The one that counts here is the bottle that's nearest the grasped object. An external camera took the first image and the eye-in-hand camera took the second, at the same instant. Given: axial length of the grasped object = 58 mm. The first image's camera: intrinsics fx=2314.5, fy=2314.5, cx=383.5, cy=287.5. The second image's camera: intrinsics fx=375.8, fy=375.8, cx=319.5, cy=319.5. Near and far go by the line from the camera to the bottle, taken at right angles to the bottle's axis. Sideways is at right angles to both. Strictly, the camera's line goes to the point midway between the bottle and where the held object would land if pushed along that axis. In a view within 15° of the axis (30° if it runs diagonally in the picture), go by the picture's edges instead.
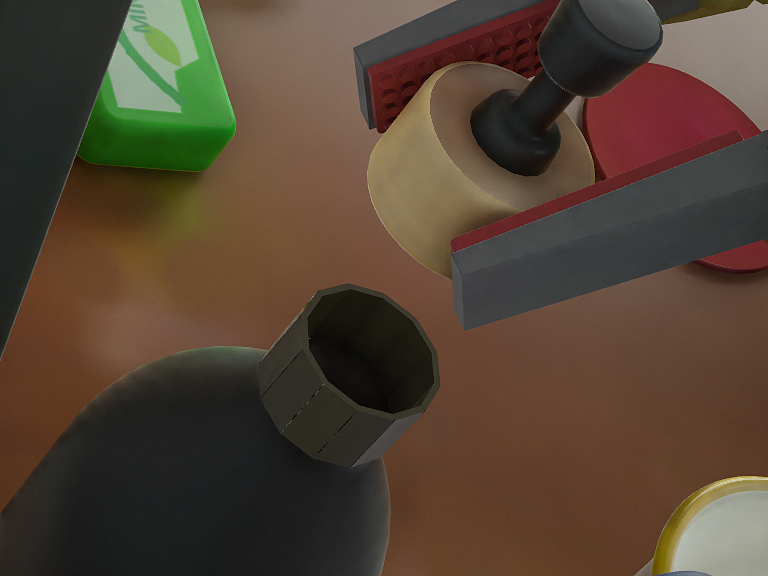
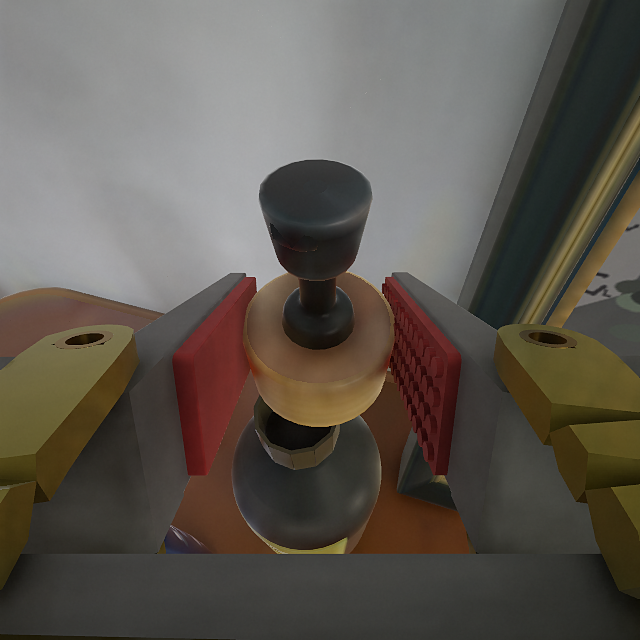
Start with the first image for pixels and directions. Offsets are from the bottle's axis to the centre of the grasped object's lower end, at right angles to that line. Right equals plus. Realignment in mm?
6.8 mm
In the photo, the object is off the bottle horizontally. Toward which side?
The left side
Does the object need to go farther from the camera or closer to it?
Closer to the camera, by 6.8 mm.
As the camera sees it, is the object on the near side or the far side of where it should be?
the far side
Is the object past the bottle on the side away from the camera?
Yes
